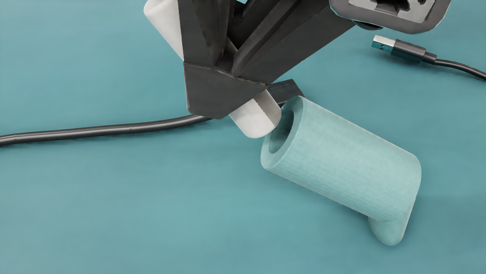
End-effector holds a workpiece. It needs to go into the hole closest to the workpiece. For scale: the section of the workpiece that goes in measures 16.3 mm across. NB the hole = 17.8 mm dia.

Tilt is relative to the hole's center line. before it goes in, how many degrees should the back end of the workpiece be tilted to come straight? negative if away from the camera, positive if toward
-18°
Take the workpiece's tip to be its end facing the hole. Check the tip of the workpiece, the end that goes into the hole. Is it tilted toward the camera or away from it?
Away from it
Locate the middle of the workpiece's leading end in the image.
(264, 123)
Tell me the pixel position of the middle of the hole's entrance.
(280, 131)
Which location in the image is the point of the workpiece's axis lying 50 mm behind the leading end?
(180, 15)
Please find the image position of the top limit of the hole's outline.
(291, 109)
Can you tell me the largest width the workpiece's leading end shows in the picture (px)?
44 px
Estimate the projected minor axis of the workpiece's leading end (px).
24 px
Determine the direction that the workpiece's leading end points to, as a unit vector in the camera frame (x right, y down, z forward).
[0.54, 0.65, 0.54]
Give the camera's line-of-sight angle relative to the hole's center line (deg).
70 deg
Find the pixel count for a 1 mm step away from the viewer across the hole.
0.9
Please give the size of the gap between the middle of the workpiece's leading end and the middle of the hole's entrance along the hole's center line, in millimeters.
7 mm
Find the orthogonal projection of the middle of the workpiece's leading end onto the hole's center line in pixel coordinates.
(264, 123)
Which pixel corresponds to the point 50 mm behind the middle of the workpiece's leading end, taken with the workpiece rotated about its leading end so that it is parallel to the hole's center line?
(136, 61)
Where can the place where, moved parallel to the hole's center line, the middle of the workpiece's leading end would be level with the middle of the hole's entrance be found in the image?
(280, 131)
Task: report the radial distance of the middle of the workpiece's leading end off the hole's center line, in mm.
0 mm
